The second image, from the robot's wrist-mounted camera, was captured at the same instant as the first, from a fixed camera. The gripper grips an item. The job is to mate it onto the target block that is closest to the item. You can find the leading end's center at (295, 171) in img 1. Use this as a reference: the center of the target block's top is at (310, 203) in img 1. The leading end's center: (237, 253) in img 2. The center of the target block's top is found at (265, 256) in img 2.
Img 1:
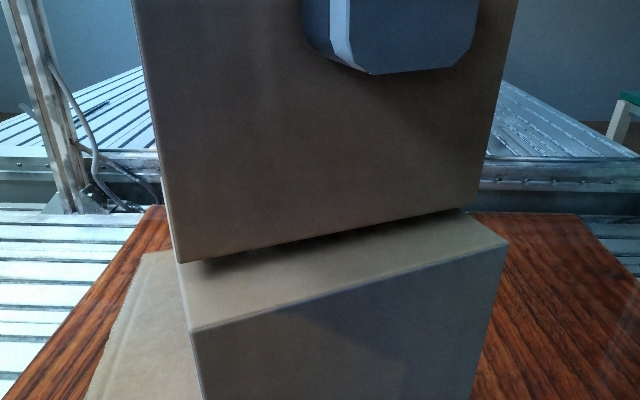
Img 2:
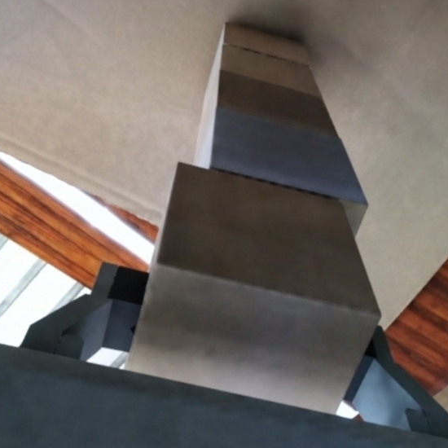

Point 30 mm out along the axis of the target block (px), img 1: (308, 65)
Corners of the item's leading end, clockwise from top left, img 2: (177, 160), (342, 201), (289, 335), (139, 301)
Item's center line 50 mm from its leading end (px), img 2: (239, 354)
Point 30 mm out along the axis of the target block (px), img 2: (270, 310)
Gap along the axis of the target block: 3.3 mm
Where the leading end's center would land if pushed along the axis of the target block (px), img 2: (237, 248)
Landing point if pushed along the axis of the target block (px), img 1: (295, 183)
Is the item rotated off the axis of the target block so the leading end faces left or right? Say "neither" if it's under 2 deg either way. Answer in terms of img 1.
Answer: neither
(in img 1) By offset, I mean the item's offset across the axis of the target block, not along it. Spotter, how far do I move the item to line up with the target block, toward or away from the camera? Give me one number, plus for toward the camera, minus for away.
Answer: +10.5 mm
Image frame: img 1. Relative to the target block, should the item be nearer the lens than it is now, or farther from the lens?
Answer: Nearer
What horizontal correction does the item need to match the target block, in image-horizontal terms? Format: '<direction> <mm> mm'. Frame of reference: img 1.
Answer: right 3.4 mm
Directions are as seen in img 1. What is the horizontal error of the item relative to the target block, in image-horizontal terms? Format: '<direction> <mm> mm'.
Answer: left 3.4 mm
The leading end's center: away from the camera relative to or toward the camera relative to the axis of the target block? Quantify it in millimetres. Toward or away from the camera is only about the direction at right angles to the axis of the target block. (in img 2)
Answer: Toward, 3.8 mm
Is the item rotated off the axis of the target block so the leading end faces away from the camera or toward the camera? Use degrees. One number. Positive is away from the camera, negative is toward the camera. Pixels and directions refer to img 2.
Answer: +1
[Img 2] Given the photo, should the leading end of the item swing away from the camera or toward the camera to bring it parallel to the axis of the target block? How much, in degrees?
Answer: Toward, 1 deg
